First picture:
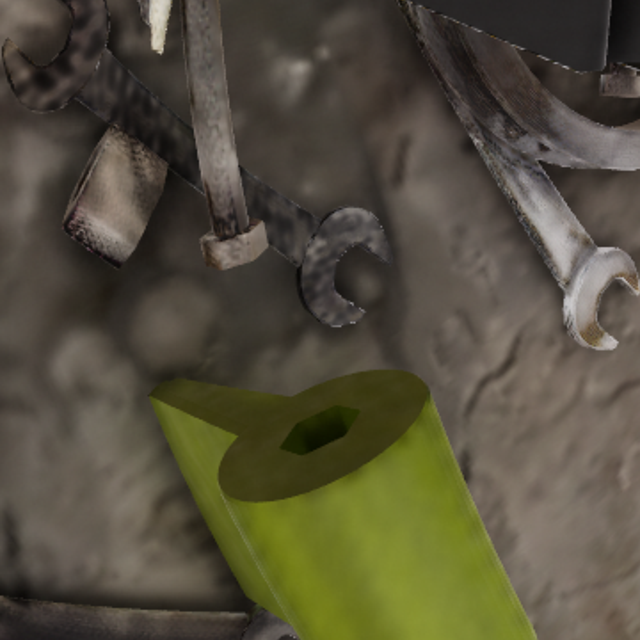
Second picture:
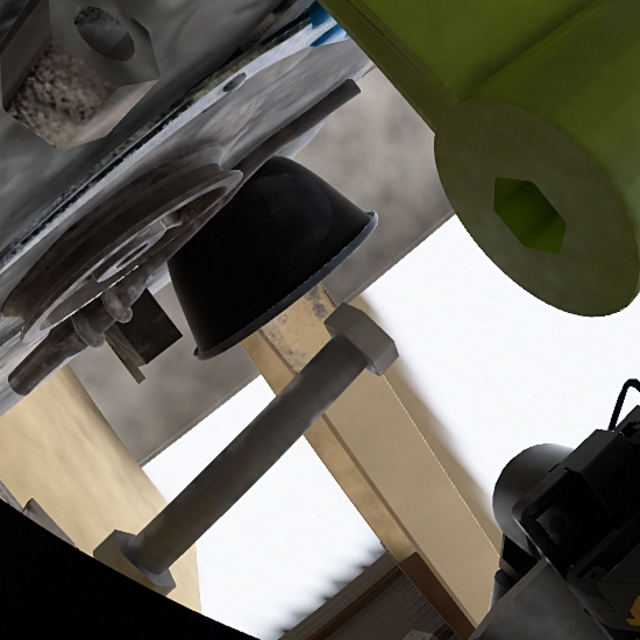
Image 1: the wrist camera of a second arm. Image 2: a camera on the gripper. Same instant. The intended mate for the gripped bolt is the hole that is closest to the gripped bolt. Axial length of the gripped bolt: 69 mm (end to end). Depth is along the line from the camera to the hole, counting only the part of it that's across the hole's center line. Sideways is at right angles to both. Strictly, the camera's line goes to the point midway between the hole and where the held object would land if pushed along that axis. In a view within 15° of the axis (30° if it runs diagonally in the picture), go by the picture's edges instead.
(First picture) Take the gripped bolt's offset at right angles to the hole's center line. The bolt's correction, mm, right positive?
4 mm
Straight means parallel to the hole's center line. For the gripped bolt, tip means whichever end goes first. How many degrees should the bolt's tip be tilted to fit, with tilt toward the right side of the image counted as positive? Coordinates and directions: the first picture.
4°
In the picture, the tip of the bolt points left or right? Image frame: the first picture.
left
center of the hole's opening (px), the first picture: (319, 429)
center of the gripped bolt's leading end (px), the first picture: (237, 255)
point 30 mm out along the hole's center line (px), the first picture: (255, 243)
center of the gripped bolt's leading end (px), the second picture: (370, 329)
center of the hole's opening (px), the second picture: (527, 216)
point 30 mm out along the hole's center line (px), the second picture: (382, 347)
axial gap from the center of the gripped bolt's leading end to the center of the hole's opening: 29 mm
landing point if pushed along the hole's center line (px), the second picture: (509, 206)
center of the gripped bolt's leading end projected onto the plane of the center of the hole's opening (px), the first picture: (300, 435)
